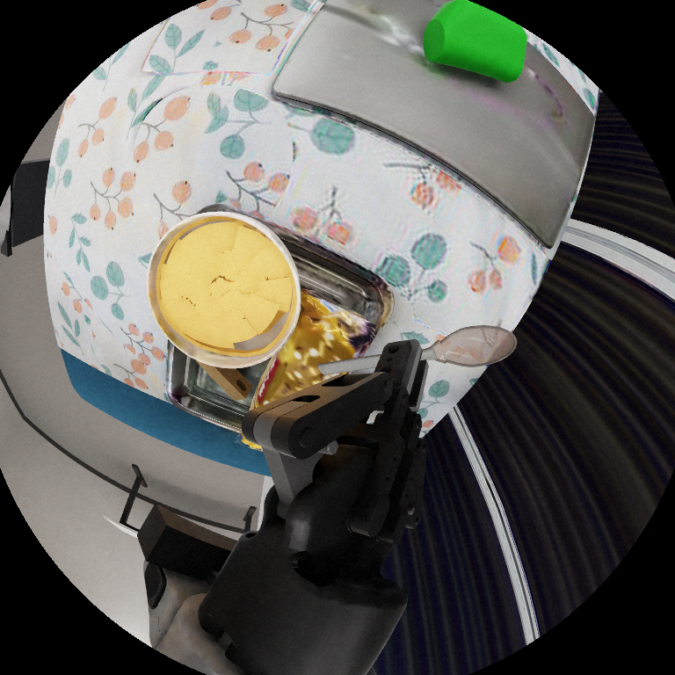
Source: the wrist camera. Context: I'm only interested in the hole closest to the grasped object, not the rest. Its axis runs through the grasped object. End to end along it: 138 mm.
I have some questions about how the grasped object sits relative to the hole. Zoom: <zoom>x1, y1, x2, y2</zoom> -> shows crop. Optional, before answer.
<zoom>180, 280, 400, 500</zoom>
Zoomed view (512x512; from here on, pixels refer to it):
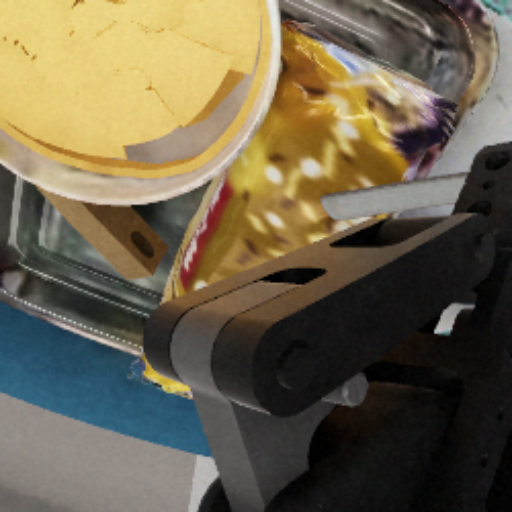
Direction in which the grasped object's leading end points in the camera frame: [-0.80, 0.17, 0.57]
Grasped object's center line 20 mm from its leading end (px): (375, 202)
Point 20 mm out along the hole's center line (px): (171, 237)
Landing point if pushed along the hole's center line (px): (144, 249)

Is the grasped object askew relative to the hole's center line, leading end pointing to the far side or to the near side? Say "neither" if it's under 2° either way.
Far side

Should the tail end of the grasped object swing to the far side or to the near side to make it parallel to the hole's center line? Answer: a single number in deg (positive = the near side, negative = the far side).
-7

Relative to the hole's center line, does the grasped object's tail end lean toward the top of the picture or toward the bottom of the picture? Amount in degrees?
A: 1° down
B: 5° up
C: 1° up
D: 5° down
D
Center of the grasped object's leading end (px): (326, 208)
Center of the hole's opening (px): (142, 244)
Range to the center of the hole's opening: 25.8 cm

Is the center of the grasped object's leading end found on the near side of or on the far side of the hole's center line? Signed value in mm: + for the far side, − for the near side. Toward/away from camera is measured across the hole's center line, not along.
1
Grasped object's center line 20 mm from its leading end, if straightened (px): (378, 196)
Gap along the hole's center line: 97 mm
